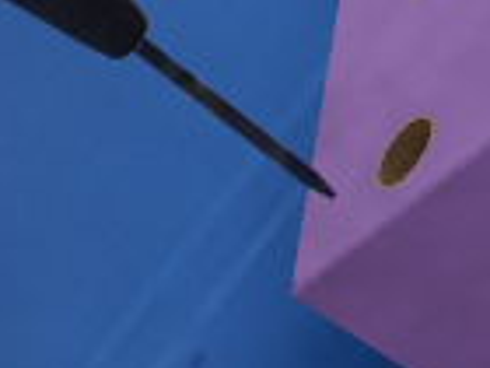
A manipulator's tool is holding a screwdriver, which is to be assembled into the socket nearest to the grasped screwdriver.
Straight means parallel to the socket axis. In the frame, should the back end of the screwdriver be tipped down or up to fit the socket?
down
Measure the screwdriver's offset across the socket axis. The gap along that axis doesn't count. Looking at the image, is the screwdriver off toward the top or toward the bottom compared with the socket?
It's off toward the bottom of the image.
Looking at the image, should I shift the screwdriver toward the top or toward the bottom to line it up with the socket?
Shift it toward the top of the image.
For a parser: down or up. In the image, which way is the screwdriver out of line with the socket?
down
